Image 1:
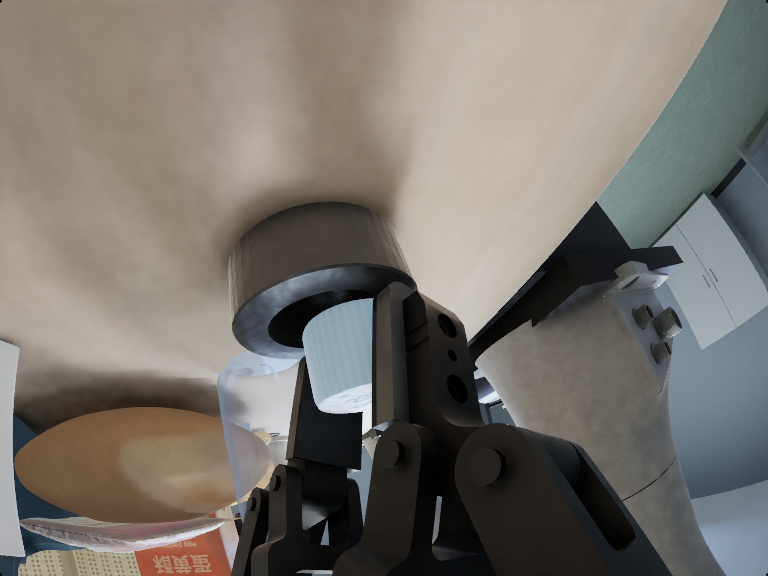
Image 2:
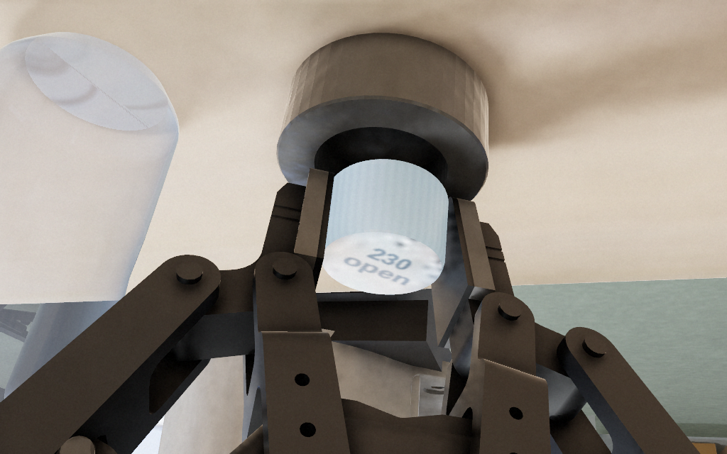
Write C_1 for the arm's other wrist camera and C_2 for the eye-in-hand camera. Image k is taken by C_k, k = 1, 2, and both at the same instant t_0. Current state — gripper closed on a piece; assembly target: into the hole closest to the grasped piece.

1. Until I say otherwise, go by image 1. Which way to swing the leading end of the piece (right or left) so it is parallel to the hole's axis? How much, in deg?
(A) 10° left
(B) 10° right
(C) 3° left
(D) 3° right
C
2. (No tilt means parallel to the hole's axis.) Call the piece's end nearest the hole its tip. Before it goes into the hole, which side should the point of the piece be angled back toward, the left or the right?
It should be angled back toward the left.
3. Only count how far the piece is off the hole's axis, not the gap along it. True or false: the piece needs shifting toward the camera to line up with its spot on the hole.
True
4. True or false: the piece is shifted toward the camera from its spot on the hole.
False
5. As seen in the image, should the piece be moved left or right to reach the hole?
Left
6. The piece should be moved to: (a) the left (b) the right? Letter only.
a
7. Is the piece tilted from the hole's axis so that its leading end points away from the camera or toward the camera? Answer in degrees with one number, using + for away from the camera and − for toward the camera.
3
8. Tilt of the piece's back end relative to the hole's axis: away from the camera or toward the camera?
toward
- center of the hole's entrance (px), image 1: (328, 323)
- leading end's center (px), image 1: (357, 327)
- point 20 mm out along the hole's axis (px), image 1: (344, 386)
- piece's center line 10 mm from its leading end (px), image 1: (364, 358)
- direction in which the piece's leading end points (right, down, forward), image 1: [-0.23, -0.82, 0.52]
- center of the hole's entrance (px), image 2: (380, 171)
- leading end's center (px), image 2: (387, 197)
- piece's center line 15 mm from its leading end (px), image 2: (383, 242)
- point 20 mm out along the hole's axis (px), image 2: (373, 234)
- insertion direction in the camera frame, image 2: [0.10, -0.86, 0.50]
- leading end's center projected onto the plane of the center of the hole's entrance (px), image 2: (388, 188)
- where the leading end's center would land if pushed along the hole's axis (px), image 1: (355, 318)
